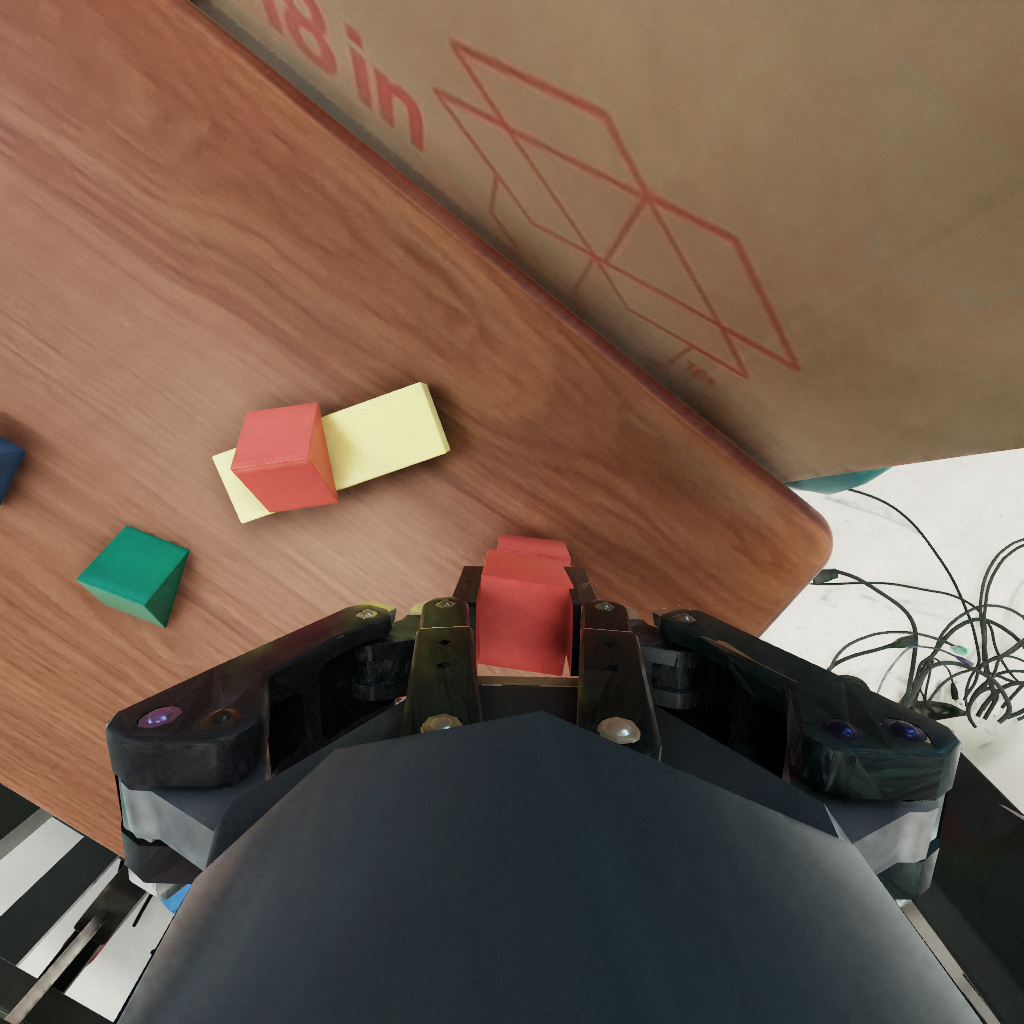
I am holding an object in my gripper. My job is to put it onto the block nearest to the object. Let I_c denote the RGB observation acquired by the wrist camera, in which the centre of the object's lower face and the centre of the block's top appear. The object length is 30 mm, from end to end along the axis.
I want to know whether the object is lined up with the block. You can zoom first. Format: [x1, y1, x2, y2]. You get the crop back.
[450, 520, 610, 680]
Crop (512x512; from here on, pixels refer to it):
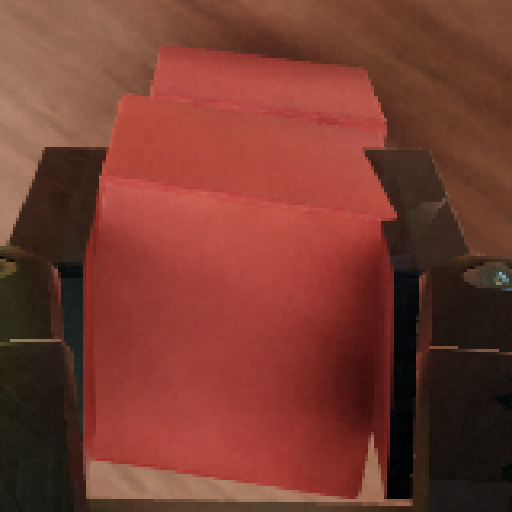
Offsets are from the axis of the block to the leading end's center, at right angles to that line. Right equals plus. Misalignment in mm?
-2 mm
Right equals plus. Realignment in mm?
2 mm
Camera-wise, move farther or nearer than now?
Farther
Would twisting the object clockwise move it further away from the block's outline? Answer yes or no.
Yes
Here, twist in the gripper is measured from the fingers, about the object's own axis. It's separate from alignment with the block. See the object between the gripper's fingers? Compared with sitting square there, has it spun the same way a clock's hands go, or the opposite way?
It has spun the same way as a clock's hands, by 8°.
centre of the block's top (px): [253, 227]
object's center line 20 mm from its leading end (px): [233, 302]
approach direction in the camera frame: [0.01, -0.18, 0.98]
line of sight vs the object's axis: 20°
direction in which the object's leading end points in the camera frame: [0.01, -0.19, 0.98]
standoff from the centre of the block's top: 11 mm
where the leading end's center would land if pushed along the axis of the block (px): [231, 202]
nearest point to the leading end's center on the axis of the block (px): [254, 259]
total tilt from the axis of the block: 1°
